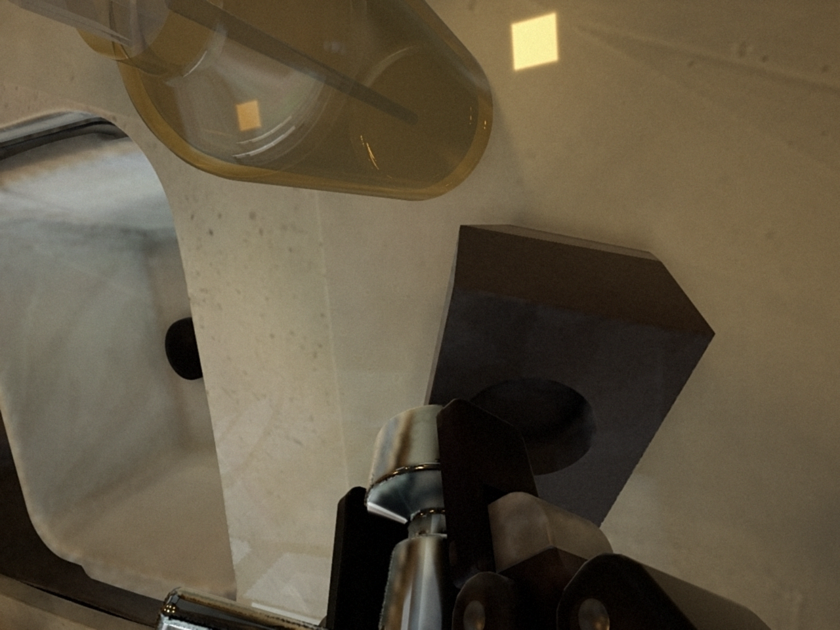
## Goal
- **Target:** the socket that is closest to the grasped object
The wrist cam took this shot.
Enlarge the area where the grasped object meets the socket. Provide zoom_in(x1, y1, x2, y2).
zoom_in(270, 190, 710, 630)
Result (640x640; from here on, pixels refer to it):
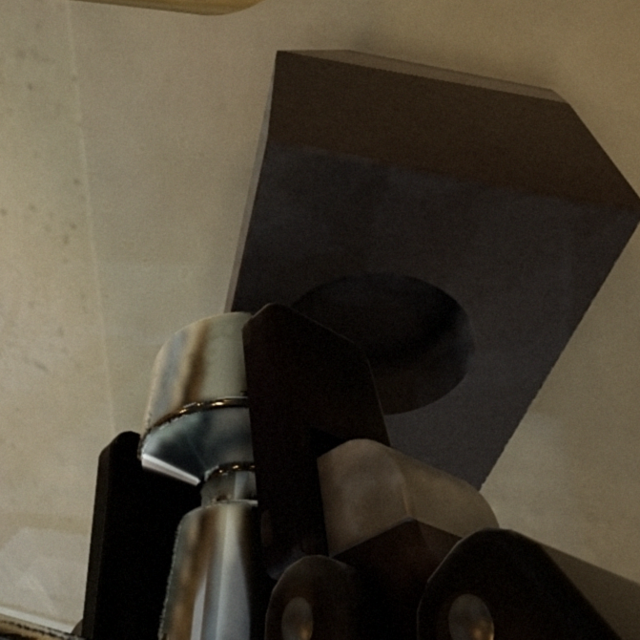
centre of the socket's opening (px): (373, 349)
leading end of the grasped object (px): (251, 378)
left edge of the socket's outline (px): (274, 346)
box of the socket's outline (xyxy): [275, 272, 474, 415]
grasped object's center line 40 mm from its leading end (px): (243, 620)
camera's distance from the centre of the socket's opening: 13.4 cm
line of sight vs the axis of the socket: 46°
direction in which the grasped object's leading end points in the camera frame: [0.07, -0.58, 0.81]
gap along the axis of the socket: 8.0 mm
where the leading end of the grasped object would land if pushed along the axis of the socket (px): (254, 345)

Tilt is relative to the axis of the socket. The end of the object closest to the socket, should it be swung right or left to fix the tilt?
It should be swung right.

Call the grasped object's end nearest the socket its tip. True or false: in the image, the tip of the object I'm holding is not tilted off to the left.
False

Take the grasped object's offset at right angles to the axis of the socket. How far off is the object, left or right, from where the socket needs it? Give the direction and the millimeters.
22.3 mm left

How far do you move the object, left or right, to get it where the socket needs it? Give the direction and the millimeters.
22.3 mm right

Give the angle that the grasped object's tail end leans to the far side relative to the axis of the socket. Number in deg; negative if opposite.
4
